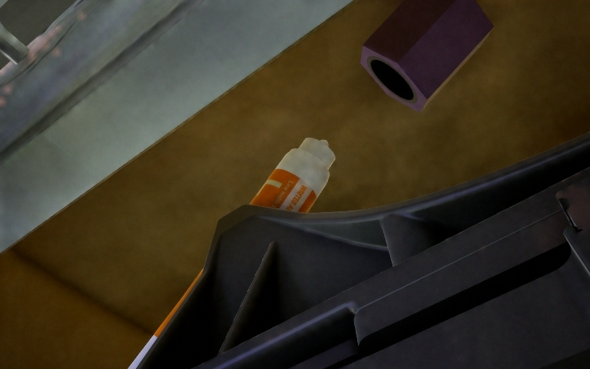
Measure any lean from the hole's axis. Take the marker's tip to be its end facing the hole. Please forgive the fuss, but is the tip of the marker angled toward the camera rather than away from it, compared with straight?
No
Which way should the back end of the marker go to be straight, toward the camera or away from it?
Away from the camera, by 16°.
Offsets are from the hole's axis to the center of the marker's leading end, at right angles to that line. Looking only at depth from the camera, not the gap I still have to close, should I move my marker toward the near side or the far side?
Toward the far side.
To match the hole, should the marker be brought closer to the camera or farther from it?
Farther
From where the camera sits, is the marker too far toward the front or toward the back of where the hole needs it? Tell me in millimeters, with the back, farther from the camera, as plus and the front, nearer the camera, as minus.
-10.9 mm
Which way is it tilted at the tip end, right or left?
left
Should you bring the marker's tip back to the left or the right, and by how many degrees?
The right, 7°
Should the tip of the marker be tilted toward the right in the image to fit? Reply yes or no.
yes
